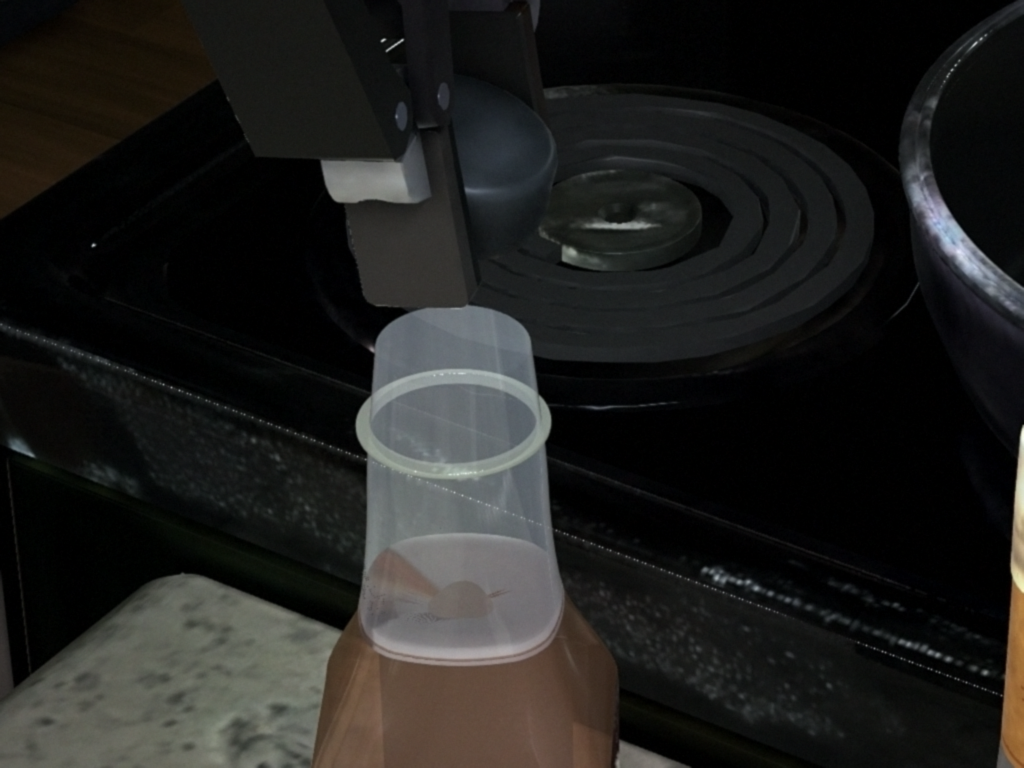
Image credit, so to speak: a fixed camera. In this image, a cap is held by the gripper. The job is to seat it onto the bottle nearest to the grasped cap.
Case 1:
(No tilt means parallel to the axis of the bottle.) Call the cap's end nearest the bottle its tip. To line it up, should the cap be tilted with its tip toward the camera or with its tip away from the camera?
Tilt it 8° with its tip toward the camera.
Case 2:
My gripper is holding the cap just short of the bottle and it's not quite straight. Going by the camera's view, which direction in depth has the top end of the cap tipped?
Toward the camera
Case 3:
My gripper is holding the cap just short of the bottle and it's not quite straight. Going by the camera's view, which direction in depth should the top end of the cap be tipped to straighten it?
Away from the camera
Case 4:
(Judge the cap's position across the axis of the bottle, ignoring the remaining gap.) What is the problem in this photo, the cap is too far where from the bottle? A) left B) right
A
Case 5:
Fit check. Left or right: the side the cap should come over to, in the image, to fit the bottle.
Right
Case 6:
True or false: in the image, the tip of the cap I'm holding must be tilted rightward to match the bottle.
True
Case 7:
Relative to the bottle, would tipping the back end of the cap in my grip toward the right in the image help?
No
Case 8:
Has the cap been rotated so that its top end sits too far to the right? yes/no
yes
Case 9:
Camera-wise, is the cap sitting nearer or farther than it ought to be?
nearer
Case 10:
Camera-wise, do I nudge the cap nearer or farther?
farther
